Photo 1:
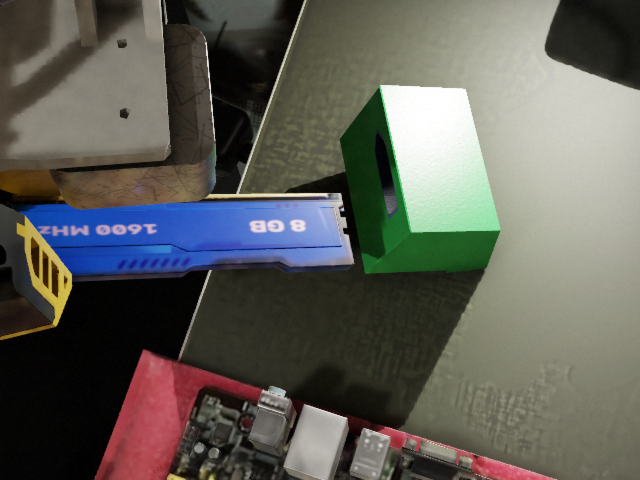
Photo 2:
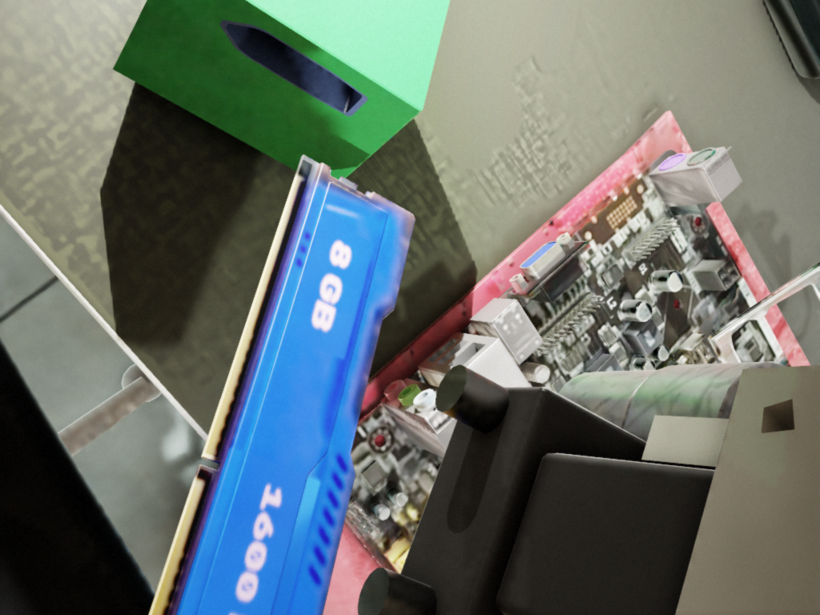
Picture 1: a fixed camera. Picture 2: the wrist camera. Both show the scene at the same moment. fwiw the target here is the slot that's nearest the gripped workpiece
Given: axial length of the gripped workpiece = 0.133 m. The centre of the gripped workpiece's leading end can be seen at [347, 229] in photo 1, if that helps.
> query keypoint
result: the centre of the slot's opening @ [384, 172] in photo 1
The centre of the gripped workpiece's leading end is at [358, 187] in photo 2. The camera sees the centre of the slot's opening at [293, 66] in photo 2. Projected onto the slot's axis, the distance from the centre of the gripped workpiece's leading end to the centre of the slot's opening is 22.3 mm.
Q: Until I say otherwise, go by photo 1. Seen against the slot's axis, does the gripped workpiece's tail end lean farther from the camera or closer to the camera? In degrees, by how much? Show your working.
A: If it were straight, the gripped workpiece would be seen about 66° from end-on
It's seen about 66° from end-on
Its tail end leans 66 - 66 = 0°
So: 0°

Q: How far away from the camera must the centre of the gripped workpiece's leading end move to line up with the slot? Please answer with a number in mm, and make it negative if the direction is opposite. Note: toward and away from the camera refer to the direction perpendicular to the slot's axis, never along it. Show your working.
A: Photo 1: leading end at [347, 229], slot at [384, 172]
Photo 2: leading end at [358, 187], slot at [293, 66]
Let g be the gap along the axis, d the offset away from photo 1's camera, and s the offset downward in photo 1
s ≈ 24.3 mm
In photo 1 it looks 15.3 mm out along the axis: 0.9 g + 0.44 d - 0.02 s = 15.3
In photo 2 it looks 25.2 mm across the axis (right is positive): -0.6 d + 0.8 s = 25.2
Solving: g = 22.2 mm, d = -9.6 mm
So: 9.6

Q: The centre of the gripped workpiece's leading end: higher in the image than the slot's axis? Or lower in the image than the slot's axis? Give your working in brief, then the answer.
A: Leading end at [347, 229], slot at [384, 172]
Gap along the axis ≈ 22.3 mm
Pushed straight in, it lands at [395, 228]
Its miss has a component of 56.9 px down in the image
Scale that way ≈ 2.34 px/mm
Offset = 56.9 / 2.34 = 24.3 mm
So: lower

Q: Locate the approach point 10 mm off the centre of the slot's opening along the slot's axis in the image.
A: [363, 171]

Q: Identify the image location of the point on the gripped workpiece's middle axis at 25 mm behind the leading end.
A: [290, 231]

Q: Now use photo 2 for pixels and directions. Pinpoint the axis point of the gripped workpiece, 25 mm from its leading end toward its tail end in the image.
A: [334, 270]

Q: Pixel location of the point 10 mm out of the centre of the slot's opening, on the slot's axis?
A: [282, 95]

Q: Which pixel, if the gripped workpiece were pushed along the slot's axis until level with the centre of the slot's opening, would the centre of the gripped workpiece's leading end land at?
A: [376, 121]

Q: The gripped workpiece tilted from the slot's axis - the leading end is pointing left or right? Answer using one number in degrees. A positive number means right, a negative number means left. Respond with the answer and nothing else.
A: 0

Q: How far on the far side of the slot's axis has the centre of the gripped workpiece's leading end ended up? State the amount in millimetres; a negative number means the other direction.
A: 8.8

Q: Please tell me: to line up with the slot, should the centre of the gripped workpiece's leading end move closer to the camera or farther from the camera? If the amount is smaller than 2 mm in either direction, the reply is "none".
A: closer

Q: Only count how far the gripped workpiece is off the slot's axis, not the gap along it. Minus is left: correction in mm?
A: -24.6 mm

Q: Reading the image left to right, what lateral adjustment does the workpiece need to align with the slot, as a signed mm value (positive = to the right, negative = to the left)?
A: -24.6 mm
